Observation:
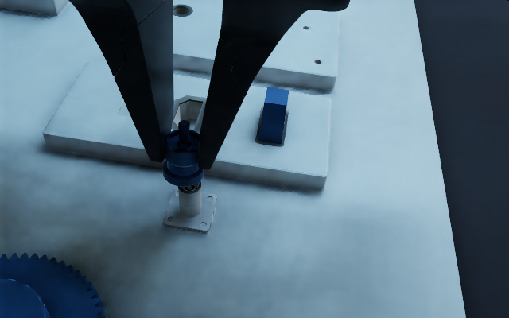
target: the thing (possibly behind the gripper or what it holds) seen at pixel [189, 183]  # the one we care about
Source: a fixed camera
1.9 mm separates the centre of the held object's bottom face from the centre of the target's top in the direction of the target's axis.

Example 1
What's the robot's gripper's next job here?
Swing the held object's top 3° left and 7° closer to the camera, pivoting on its lower end. Move the held object 2.0 mm right and 3.3 mm closer to the camera. Then guide it straight on.
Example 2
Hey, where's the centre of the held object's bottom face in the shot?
(183, 173)
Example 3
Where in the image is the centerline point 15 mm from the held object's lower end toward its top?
(183, 140)
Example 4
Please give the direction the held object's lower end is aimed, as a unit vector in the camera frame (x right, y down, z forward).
[-0.10, 0.76, 0.64]
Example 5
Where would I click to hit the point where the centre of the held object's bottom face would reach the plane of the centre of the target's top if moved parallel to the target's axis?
(183, 176)
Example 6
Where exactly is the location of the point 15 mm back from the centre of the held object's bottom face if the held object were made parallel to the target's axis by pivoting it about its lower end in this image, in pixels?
(181, 144)
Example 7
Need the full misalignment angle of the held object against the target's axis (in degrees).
8
